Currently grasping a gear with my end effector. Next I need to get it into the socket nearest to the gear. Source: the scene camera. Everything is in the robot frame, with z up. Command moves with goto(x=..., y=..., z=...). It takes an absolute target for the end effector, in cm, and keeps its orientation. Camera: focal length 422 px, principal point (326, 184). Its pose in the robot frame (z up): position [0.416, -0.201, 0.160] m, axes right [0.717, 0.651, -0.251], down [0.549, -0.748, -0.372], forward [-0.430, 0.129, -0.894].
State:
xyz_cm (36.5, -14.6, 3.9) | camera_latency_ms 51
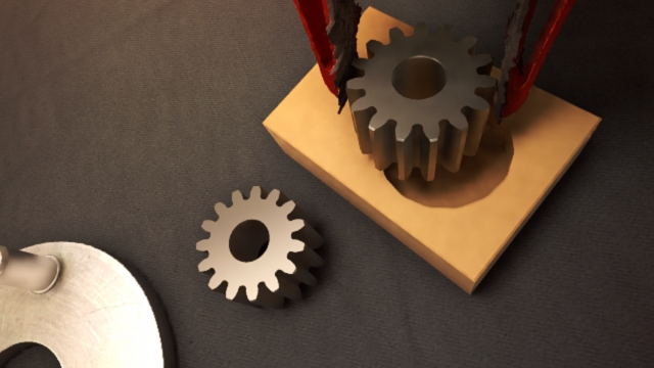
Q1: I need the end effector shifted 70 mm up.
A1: goto(x=36.5, y=-14.6, z=10.9)
